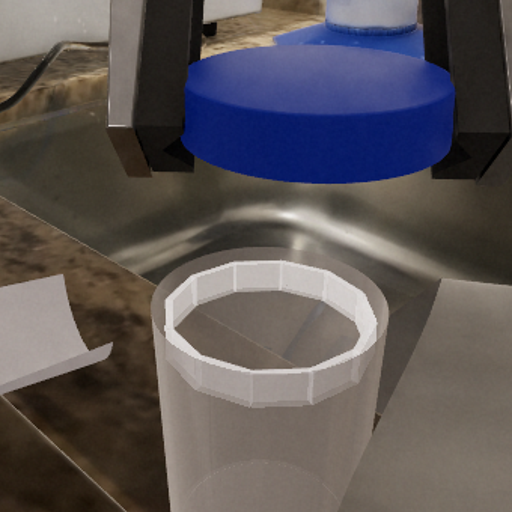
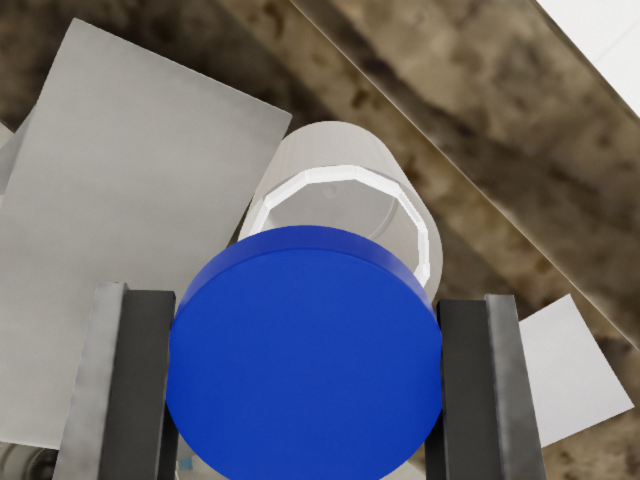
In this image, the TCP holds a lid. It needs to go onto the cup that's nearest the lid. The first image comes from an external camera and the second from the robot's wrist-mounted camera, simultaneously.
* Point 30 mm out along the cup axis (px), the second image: (346, 326)
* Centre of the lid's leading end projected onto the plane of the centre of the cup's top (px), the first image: (305, 304)
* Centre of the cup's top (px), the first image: (268, 310)
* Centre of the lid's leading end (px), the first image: (312, 131)
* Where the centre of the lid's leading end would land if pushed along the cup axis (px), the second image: (305, 272)
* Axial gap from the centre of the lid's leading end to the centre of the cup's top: 34.4 mm
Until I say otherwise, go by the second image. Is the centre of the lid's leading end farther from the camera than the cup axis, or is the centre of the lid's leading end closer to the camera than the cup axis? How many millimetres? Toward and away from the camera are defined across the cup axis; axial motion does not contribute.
2.0 mm farther
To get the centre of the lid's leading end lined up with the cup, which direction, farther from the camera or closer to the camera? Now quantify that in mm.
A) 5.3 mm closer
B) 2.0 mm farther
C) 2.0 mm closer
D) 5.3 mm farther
C
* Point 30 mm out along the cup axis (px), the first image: (271, 160)
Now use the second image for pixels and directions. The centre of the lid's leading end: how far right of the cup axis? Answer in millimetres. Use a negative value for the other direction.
-7.2
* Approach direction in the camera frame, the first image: [0.01, 0.92, 0.38]
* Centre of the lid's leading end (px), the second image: (305, 351)
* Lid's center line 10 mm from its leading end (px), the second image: (305, 381)
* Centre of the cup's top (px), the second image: (338, 261)
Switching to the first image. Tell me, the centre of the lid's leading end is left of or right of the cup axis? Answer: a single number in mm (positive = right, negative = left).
6.9
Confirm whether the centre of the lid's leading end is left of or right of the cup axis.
Right
